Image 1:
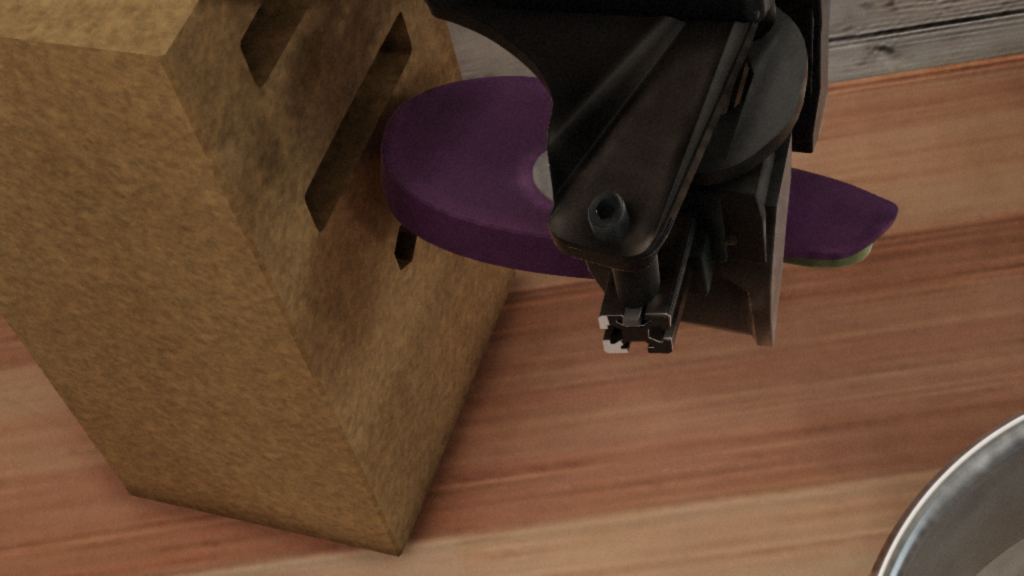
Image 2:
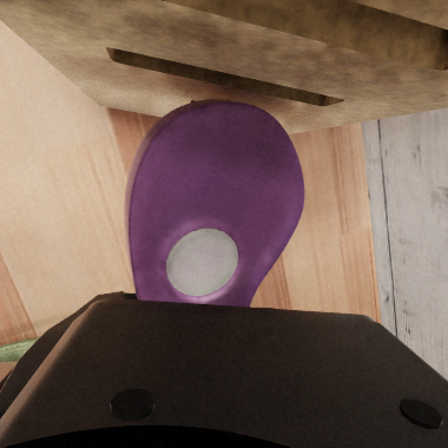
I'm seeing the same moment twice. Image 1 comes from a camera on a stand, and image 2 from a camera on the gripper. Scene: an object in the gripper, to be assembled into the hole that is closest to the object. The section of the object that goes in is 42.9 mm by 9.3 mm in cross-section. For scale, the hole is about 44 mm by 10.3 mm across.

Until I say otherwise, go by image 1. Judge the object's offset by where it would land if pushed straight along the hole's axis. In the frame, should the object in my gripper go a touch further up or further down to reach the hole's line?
up
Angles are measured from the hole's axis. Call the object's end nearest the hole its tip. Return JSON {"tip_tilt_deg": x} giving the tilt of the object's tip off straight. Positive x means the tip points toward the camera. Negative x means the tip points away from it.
{"tip_tilt_deg": 11}
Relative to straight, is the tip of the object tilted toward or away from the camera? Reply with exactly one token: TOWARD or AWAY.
TOWARD
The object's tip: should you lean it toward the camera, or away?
away
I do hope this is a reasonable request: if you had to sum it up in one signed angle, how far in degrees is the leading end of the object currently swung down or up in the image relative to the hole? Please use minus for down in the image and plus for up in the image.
+3°
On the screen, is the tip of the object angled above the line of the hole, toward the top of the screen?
Yes
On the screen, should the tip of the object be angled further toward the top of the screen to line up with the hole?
No
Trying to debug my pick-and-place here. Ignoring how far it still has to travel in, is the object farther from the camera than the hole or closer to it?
Farther
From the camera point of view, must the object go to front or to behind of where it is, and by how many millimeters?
To front, 6.4 mm
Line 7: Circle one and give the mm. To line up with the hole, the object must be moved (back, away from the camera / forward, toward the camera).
Forward, toward the camera, 6.4 mm
